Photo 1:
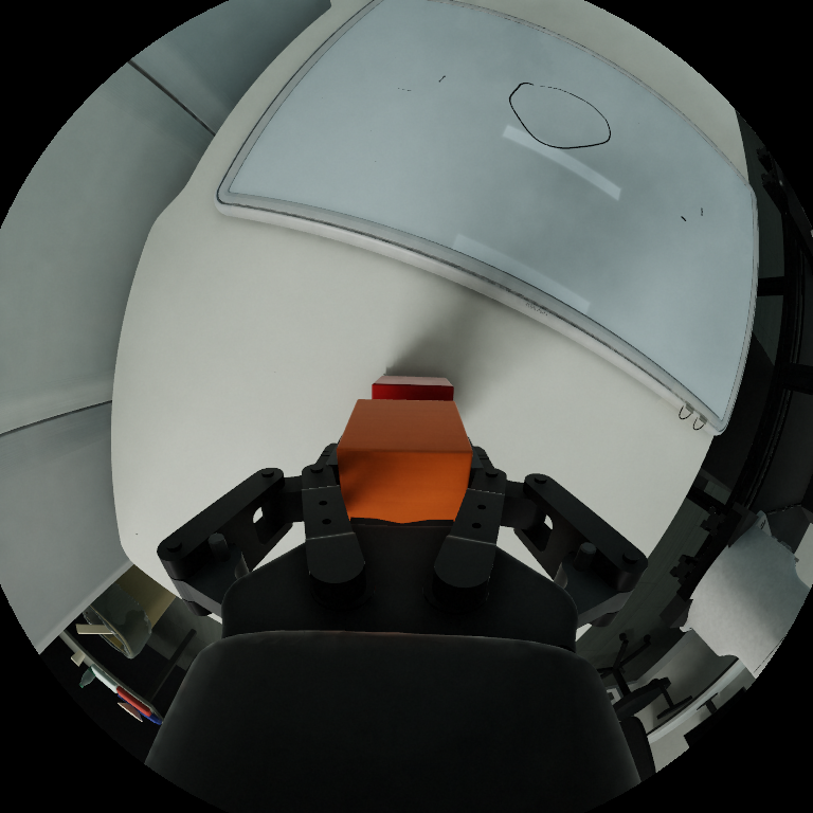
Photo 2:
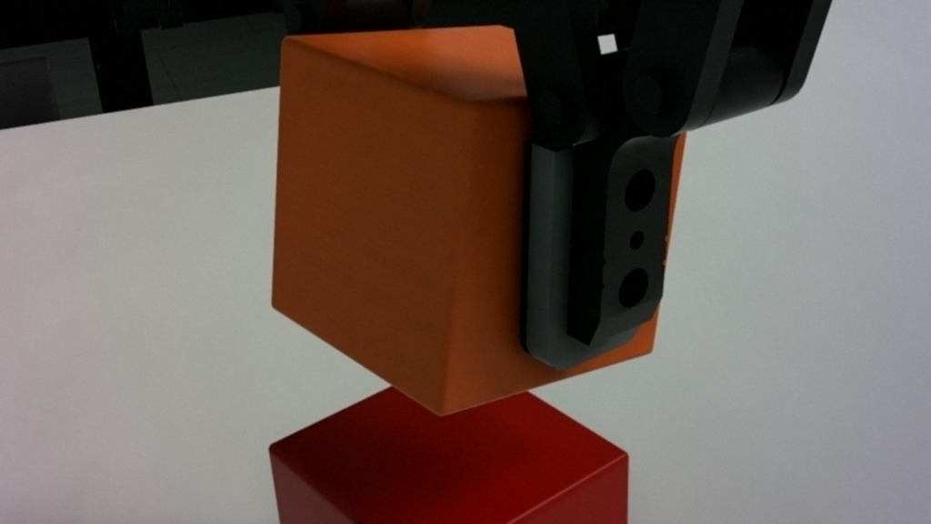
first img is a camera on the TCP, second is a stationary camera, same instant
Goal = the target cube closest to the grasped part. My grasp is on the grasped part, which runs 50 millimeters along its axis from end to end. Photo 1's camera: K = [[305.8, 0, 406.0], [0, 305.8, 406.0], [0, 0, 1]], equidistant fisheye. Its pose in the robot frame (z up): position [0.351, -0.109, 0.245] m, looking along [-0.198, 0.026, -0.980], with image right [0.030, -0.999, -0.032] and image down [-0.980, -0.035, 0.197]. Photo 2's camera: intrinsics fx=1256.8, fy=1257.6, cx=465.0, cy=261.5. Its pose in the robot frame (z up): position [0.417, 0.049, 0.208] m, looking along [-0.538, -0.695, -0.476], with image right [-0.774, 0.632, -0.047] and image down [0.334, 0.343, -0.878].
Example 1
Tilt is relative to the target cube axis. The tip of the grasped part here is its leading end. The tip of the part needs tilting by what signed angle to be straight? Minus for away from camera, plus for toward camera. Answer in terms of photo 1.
-11°
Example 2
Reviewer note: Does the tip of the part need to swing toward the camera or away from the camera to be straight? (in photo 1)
The tip needs to swing 11° away from the camera.
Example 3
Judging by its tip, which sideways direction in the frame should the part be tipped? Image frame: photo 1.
Right
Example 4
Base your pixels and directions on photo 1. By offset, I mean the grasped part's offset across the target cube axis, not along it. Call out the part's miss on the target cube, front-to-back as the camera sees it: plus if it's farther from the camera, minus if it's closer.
+3 mm
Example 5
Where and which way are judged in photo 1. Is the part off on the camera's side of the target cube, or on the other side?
the other side
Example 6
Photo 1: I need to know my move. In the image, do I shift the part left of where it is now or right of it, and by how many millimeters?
Right of it, 3 mm
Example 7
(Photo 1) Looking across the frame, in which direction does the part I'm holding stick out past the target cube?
To the left.
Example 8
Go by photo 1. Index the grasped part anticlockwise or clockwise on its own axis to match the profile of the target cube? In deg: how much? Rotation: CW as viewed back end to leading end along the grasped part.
0 degrees
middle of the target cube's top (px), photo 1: x=411, y=425
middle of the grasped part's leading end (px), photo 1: x=405, y=442
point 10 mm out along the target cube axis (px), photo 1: x=411, y=429
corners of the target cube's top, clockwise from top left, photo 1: x=371, y=383, x=454, y=386, x=449, y=463, x=371, y=460
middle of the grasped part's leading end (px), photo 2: x=460, y=332
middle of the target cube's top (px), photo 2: x=445, y=447
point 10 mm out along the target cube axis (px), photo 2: x=442, y=404
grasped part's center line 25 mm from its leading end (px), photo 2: x=472, y=200
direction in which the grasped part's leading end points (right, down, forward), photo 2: [-0.09, 0.94, 0.34]
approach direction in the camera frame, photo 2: [0.05, 0.88, 0.48]
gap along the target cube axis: 26 mm
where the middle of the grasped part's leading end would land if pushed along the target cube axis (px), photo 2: x=466, y=447
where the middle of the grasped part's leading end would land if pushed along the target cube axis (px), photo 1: x=406, y=429
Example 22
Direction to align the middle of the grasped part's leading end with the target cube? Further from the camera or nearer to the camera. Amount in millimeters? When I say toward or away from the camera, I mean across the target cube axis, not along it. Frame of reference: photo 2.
0 mm
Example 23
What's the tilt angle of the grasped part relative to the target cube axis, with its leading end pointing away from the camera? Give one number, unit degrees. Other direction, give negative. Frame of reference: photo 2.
-8
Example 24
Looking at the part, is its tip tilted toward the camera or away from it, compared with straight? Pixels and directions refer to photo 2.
toward
